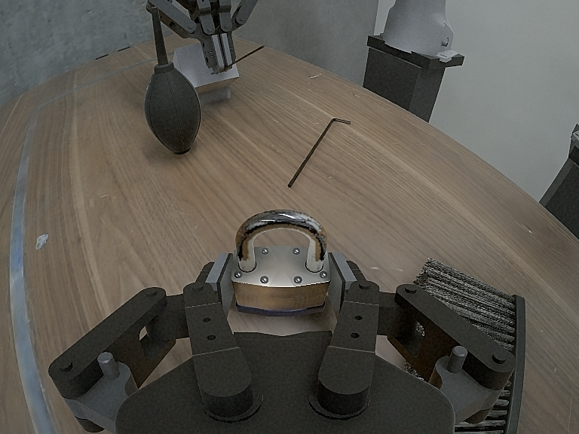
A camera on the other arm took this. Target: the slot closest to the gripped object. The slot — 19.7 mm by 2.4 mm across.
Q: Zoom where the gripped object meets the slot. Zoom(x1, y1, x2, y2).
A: zoom(180, 10, 280, 110)
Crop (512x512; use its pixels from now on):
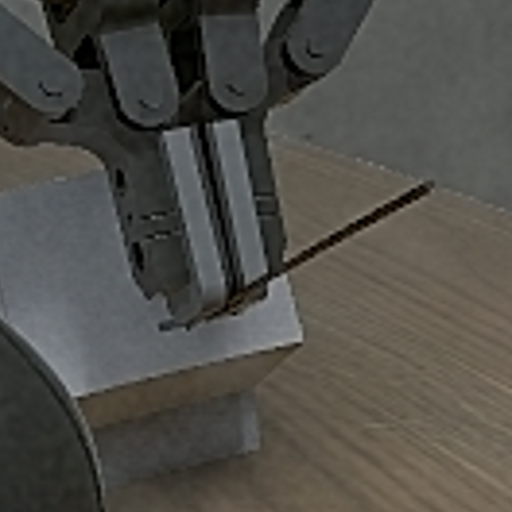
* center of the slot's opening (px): (200, 317)
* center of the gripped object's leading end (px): (218, 309)
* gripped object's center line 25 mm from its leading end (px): (258, 286)
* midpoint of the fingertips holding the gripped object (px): (212, 276)
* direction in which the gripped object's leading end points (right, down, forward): [-0.52, -0.26, 0.81]
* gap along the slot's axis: 5.9 mm
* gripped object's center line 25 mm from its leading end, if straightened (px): (247, 276)
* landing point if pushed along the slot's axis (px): (212, 317)
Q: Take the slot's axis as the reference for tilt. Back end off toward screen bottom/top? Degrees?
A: Toward screen bottom, 4°
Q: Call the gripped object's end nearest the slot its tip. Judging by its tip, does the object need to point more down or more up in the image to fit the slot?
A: down
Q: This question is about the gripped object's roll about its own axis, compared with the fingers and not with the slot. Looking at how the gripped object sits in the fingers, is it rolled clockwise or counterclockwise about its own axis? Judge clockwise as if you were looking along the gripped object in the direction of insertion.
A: counterclockwise
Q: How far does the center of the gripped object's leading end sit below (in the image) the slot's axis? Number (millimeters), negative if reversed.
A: -0.3
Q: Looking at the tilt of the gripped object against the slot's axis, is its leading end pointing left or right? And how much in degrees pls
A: 6° left
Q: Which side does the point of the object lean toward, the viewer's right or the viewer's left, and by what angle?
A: The viewer's left, 6°
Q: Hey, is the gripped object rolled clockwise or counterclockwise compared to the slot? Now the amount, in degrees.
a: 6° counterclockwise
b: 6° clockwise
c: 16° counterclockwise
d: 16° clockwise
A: c
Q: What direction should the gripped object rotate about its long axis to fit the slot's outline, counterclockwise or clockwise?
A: clockwise
